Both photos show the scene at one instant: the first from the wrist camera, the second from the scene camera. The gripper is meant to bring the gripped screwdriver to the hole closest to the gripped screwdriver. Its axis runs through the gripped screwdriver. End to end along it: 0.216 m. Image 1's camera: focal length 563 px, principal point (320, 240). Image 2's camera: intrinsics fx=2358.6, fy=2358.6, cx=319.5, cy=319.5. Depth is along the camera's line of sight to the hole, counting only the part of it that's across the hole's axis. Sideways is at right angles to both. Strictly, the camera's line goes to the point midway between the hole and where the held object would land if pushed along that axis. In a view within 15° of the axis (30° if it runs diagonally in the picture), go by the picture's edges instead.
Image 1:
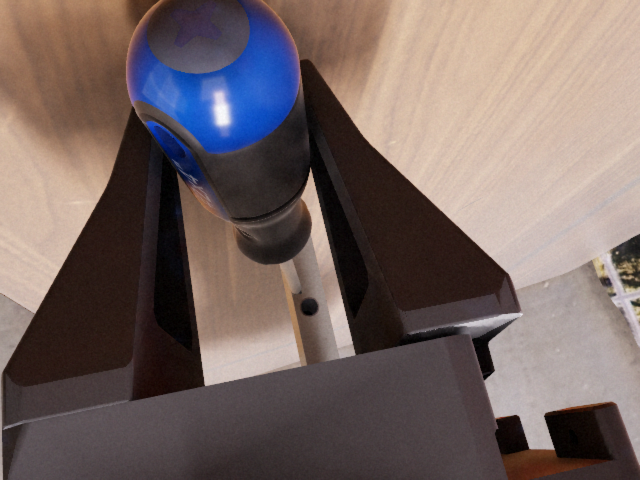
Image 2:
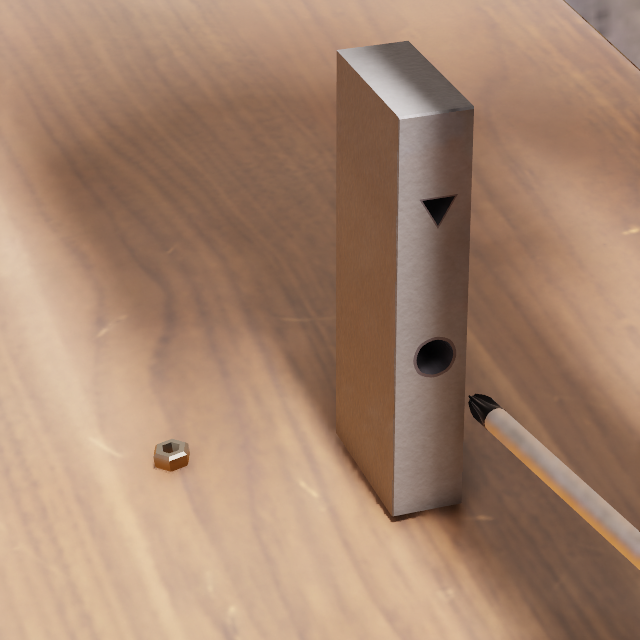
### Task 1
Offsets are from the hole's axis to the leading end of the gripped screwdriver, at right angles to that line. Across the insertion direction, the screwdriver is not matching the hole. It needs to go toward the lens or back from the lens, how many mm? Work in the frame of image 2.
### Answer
Toward the lens, 9 mm.
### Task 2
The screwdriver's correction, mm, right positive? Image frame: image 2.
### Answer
-1 mm
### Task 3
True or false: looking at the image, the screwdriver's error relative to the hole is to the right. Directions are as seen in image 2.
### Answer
True
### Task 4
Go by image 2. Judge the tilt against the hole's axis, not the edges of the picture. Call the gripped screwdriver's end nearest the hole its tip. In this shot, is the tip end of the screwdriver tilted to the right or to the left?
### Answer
It's tilted to the left.
